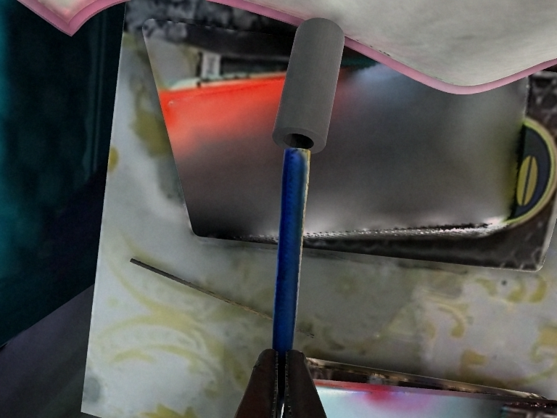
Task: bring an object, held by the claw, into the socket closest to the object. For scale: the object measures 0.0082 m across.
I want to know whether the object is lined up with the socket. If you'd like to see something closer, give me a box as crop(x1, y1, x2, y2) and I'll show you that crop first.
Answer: crop(220, 120, 380, 280)
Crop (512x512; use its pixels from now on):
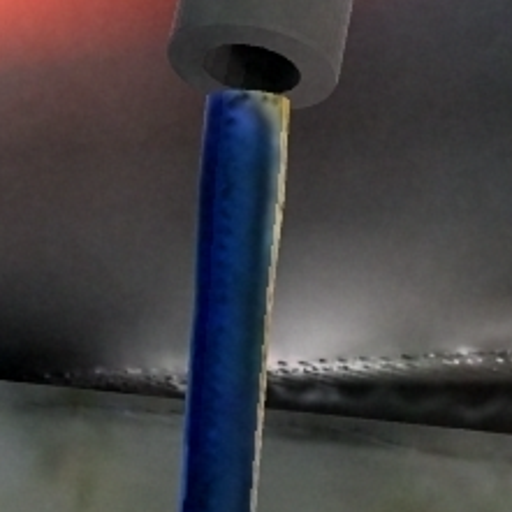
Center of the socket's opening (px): (251, 70)
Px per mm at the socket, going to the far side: 4.8
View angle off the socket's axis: 62.6°

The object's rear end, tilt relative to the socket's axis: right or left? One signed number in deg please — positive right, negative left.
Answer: 7.3
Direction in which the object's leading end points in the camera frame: [0.08, -1.00, 0.04]

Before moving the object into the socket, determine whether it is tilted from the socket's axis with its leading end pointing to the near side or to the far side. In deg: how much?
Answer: 13.0° to the near side

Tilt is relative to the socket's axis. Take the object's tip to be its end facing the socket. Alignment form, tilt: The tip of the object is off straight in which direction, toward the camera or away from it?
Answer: The tip is off straight by 13.0° toward the camera.
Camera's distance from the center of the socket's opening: 10.3 cm
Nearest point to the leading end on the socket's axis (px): (243, 108)
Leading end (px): (247, 99)
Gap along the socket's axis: 4.1 mm
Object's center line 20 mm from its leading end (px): (231, 308)

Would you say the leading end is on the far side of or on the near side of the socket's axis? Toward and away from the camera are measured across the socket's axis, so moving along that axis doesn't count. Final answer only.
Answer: Near side

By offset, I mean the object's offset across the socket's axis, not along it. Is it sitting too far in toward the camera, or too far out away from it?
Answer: Too far in toward the camera
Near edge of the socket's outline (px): (256, 45)
